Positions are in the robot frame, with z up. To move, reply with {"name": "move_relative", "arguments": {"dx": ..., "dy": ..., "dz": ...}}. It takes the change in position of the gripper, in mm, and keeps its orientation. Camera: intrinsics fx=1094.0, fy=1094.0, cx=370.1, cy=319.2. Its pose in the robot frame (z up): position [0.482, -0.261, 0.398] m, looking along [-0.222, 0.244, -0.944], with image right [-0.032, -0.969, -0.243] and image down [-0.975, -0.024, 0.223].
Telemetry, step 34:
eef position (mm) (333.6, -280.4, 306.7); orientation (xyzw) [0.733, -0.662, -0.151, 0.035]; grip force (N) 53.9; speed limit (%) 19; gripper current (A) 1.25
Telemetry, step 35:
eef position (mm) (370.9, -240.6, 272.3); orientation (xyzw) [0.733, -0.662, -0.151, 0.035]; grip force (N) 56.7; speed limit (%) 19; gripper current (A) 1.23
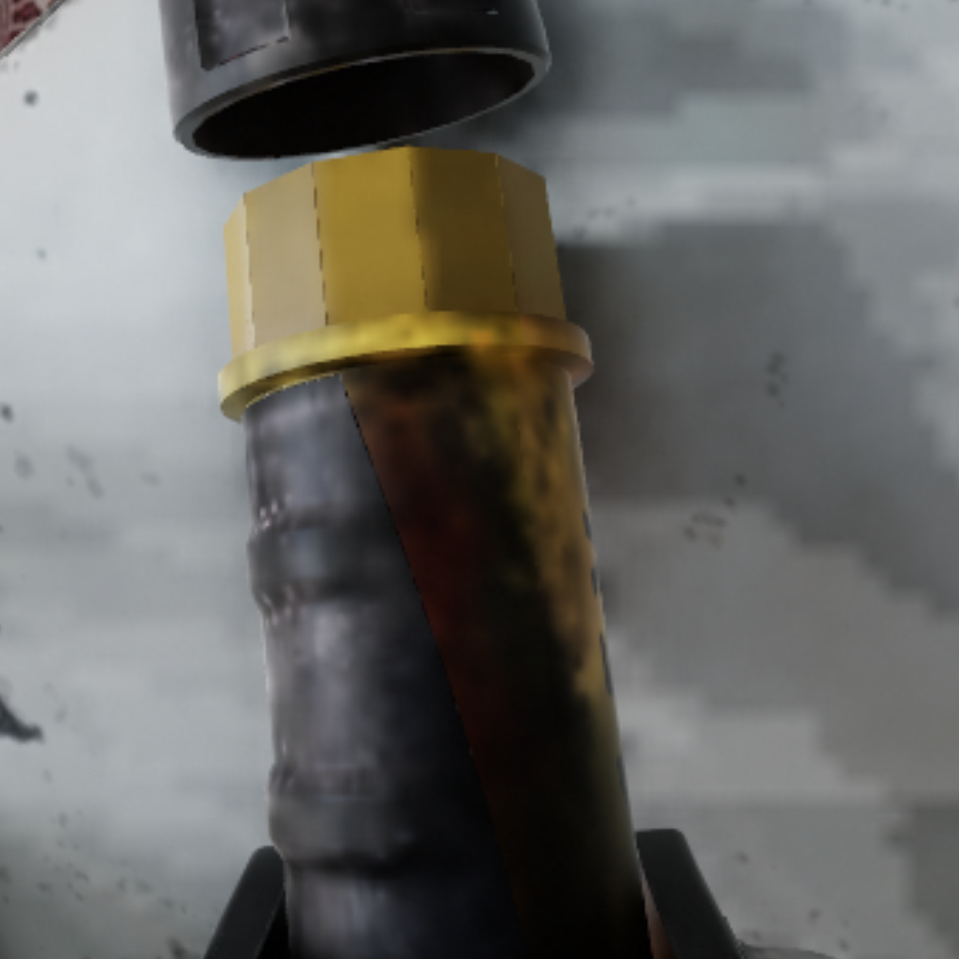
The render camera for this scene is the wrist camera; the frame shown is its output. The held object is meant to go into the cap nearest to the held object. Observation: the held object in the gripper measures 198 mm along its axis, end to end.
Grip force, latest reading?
56.7 N
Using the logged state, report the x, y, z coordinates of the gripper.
(370.9, -240.6, 272.3)
